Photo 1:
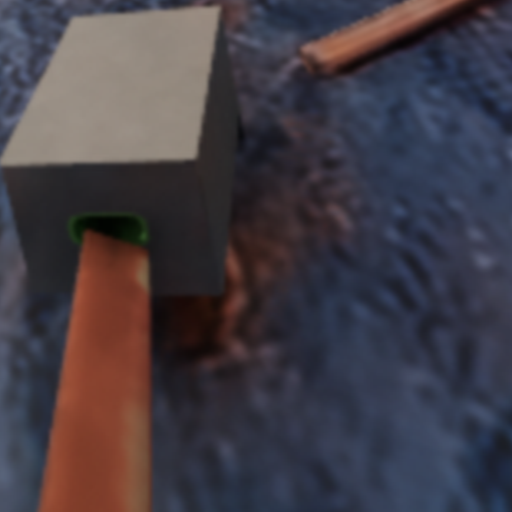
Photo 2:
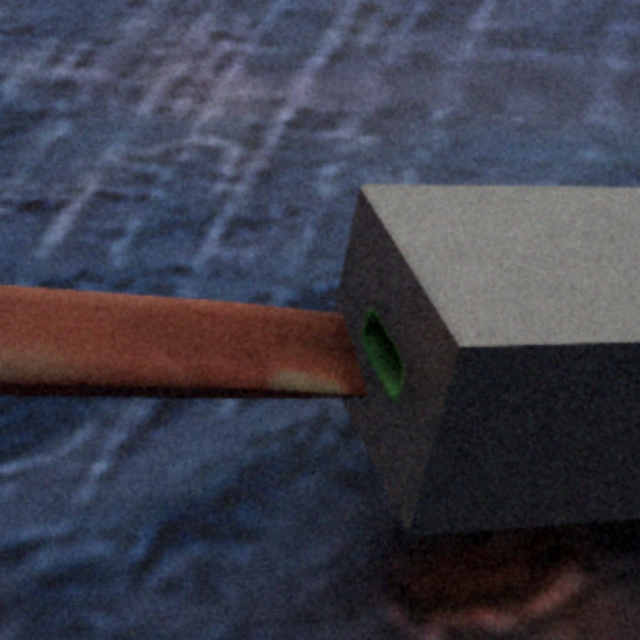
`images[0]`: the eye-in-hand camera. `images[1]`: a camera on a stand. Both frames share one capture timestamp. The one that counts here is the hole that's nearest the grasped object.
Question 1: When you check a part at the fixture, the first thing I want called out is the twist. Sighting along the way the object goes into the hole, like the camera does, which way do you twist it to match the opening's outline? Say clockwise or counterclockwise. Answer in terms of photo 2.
counterclockwise
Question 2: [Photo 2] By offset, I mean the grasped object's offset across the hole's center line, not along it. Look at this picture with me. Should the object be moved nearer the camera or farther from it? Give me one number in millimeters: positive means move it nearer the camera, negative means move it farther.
-4 mm
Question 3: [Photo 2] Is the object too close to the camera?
Yes.
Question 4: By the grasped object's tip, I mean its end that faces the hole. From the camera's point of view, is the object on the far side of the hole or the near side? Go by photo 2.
The near side
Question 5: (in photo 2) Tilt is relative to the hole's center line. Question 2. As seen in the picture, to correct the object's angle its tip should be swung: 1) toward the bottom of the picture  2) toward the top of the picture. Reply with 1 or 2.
2
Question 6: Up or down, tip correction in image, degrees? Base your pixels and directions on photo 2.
Up 4°
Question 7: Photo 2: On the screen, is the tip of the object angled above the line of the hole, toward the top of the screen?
No
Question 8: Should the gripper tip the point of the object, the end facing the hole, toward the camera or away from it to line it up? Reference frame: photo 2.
Toward the camera
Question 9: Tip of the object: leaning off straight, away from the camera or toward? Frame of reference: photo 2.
Away
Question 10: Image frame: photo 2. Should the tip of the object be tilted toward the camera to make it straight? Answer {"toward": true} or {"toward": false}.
{"toward": true}
